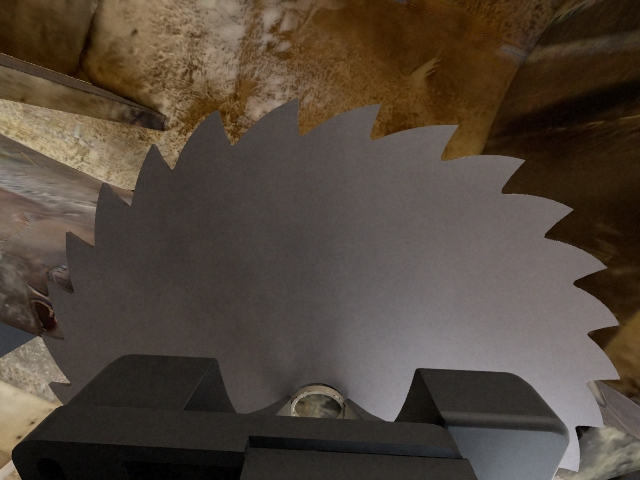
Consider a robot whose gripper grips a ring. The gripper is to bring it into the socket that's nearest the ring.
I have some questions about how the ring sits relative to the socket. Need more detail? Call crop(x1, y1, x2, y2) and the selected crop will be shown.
crop(270, 350, 370, 450)
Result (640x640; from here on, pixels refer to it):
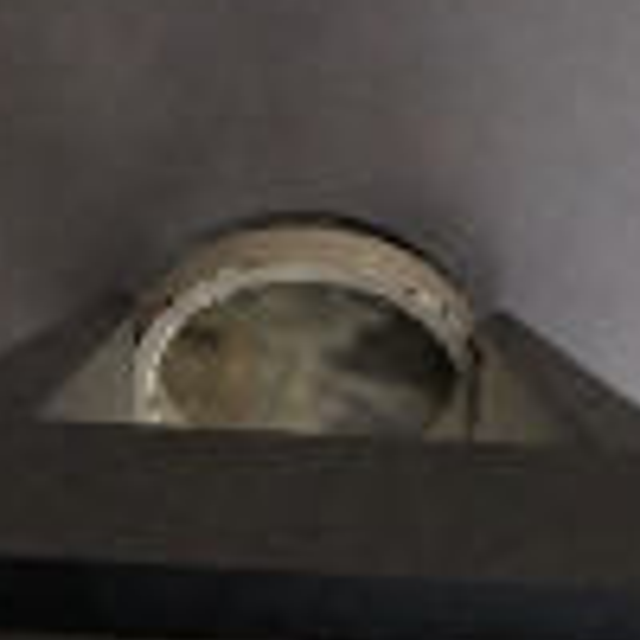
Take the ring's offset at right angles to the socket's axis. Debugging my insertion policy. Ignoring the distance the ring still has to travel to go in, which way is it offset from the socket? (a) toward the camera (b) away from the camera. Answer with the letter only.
a
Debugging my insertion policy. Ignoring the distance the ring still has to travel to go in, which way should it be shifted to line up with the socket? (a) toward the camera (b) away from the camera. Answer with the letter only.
b
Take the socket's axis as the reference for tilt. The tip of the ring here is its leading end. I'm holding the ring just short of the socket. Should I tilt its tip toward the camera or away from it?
Away from the camera.
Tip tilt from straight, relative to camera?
4° toward the camera.
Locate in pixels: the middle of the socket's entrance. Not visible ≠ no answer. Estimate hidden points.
[304, 355]
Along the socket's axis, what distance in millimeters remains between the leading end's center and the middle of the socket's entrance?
2.3 mm
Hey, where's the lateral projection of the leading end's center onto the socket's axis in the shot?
[303, 378]
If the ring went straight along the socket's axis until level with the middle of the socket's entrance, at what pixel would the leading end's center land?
[309, 339]
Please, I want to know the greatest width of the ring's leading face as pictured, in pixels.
357 px
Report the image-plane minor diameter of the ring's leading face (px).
263 px
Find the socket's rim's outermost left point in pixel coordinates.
[127, 342]
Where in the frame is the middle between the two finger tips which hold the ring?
[300, 348]
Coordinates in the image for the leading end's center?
[307, 362]
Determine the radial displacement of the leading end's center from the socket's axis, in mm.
1.8 mm
